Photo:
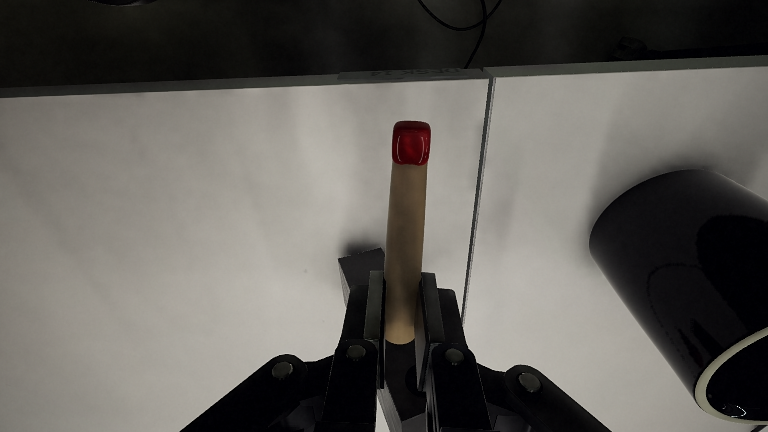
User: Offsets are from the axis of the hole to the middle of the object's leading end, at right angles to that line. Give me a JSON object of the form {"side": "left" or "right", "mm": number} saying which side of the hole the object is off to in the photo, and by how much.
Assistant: {"side": "left", "mm": 10.1}

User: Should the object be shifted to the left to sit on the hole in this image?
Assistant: No

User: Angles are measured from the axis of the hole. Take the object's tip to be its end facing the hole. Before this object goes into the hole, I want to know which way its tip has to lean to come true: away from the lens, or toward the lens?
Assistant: Away from the lens

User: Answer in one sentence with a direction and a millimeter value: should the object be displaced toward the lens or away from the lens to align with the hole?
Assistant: It should be displaced 5.2 mm toward the lens.

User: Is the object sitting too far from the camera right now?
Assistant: Yes

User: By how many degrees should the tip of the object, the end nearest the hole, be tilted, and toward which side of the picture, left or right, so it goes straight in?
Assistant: 3.7° to the right

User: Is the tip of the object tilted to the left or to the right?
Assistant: The tip is tilted to the left.
